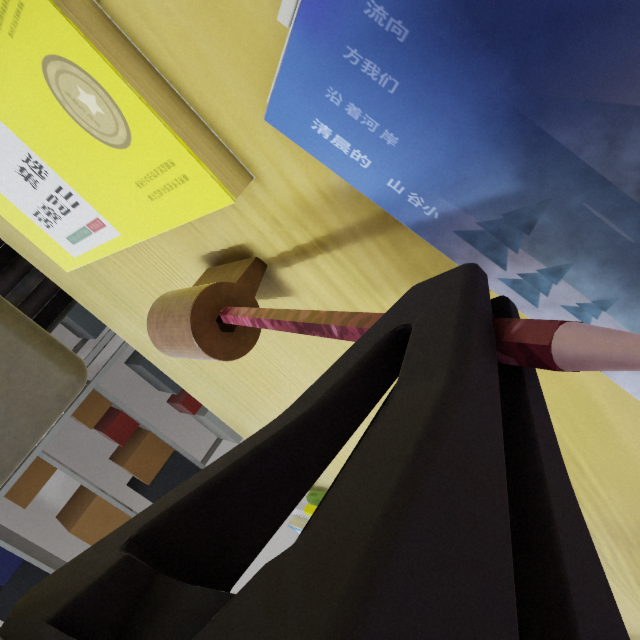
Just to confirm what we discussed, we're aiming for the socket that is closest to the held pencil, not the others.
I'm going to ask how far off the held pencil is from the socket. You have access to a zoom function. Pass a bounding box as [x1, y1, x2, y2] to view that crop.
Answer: [180, 270, 280, 370]
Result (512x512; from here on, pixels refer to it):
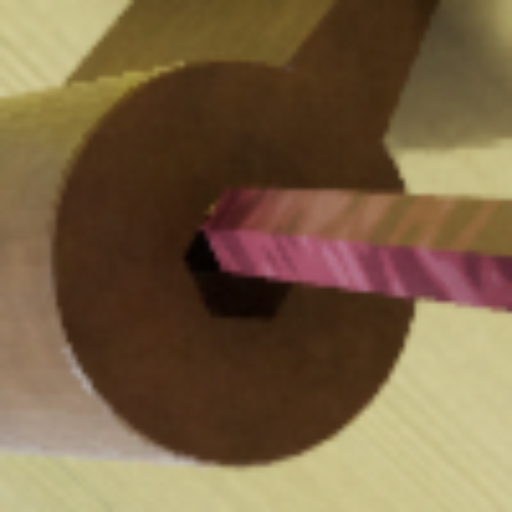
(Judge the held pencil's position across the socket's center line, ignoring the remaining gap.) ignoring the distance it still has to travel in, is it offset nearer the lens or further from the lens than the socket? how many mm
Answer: nearer the lens, 0.8 mm
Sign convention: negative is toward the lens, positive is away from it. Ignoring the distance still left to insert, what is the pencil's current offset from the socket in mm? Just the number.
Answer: -0.8
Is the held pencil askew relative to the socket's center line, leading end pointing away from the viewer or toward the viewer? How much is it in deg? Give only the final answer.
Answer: away, 12 degrees
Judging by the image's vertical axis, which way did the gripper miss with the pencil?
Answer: Up
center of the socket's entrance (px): (243, 262)
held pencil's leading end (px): (249, 230)
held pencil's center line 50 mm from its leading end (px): (464, 249)
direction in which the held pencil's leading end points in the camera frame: [-0.40, -0.03, 0.92]
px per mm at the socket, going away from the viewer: 12.1
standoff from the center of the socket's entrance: 3.1 mm
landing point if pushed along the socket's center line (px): (231, 231)
